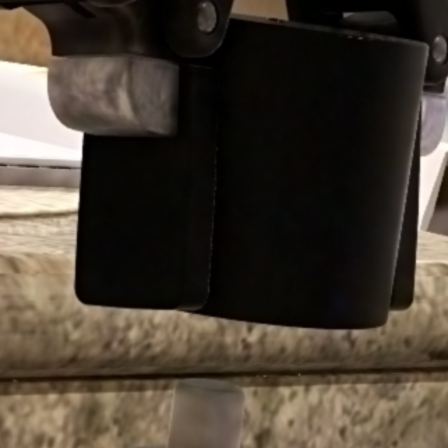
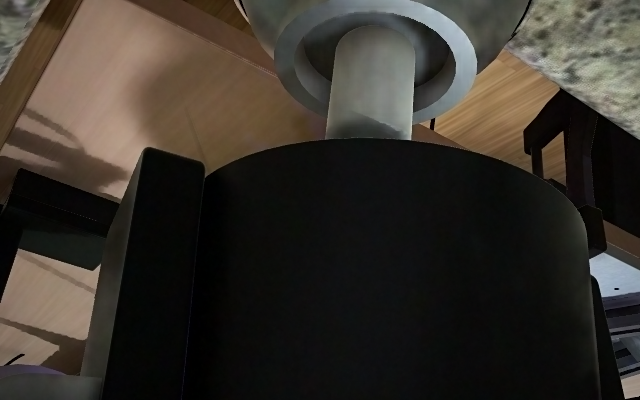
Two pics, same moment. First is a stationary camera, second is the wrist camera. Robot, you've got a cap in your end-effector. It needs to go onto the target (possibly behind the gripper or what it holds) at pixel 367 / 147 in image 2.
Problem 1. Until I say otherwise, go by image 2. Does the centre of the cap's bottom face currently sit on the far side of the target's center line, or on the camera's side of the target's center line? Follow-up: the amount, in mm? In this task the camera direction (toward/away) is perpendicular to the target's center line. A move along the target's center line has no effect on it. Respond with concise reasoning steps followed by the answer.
Image 2: leading end at (378, 245), target at (367, 147)
Image 1: leading end at (233, 299), target at (210, 384)
Let g be the gap along the axis, d the offset away from image 2's camera, and s the offset to the right in image 2
s ≈ 2.6 mm
In image 2 it looks 12.5 mm out along the axis: 0.83 g + 0.56 d - 0.01 s = 12.5
In image 1 it looks 1.9 mm across the axis (right is positive): 0.98 d + 0.19 s = 1.9
Solving: g = 14.1 mm, d = 1.4 mm
=> 1.4 mm to the far side
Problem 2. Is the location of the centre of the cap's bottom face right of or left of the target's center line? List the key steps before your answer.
Leading end at (378, 245), target at (367, 147)
Gap along the axis ≈ 14.1 mm
Pushed straight on, it lands at (385, 155)
Its miss has a component of 18.7 px right
Scale that way ≈ 7.17 px/mm
Offset = 18.7 / 7.17 = 2.6 mm
=> Right
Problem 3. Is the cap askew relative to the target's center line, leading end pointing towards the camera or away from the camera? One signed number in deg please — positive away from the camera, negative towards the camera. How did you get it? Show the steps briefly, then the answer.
Leading end at (378, 245)
10 mm back along its center line: (374, 317)
If it were straight, that would be at (373, 317)
The difference has a component of 0.4 px away from the camera
At about 2.88 px/mm, that's 0.4 / 2.88 = 0.1 mm
Its tail end leans asin(0.1 / 10) = 1° that way, so its leading end points towards the camera
=> -1
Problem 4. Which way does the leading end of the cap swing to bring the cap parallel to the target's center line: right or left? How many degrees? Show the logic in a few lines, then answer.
Leading end at (378, 245)
10 mm back along its center line: (374, 317)
If it were straight, that would be at (373, 317)
The difference has a component of 1.2 px right
At about 8.06 px/mm, that's 1.2 / 8.06 = 0.1 mm
Its tail end leans asin(0.1 / 10) = 1° that way, so its leading end points left
=> 1° right
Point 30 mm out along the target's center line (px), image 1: (233, 205)
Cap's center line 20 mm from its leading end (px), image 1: (250, 180)
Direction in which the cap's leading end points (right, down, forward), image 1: [-0.14, 0.98, 0.13]
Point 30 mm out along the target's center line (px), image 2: (349, 357)
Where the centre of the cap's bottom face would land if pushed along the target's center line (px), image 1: (222, 383)
